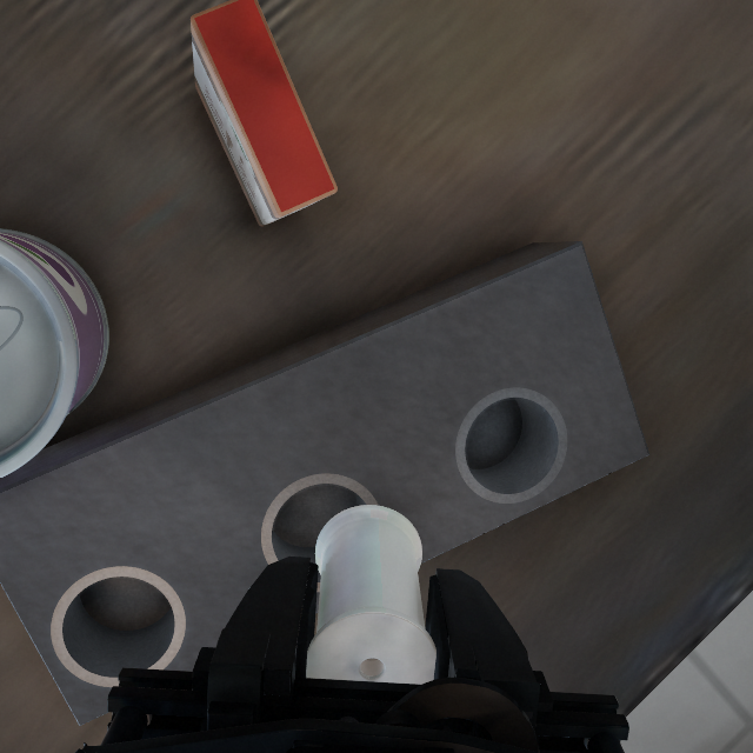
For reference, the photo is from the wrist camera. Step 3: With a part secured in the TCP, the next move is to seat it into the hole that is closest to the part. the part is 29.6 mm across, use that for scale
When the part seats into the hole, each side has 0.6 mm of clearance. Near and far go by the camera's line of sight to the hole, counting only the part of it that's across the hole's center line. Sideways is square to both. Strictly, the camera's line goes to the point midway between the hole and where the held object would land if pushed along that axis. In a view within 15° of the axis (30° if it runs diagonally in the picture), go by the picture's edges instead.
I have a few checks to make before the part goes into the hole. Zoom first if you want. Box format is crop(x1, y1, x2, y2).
crop(160, 380, 470, 690)
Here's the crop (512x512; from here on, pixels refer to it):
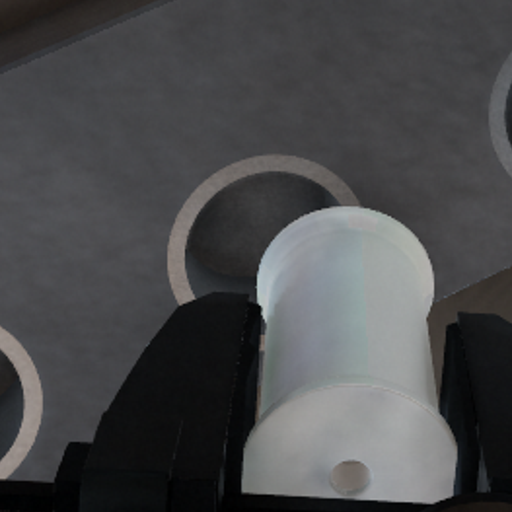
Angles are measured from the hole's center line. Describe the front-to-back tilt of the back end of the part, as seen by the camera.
Leaning away from the camera
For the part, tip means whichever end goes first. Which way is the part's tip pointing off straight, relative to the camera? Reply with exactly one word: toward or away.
toward
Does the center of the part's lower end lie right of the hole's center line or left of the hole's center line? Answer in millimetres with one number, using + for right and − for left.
9.4
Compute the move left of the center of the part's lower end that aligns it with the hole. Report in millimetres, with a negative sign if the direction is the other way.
9.4
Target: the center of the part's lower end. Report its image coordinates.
(345, 284)
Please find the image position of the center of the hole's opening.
(270, 253)
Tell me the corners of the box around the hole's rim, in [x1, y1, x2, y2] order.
[184, 171, 353, 334]
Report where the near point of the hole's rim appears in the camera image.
(235, 180)
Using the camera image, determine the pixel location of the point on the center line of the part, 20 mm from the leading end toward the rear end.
(347, 354)
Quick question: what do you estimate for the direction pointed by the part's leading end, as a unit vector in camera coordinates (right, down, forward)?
[-0.03, -0.32, 0.95]
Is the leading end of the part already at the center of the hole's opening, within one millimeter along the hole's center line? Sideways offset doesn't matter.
No
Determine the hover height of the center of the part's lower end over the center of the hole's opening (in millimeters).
18.7
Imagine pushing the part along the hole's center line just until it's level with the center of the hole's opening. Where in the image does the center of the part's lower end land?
(324, 245)
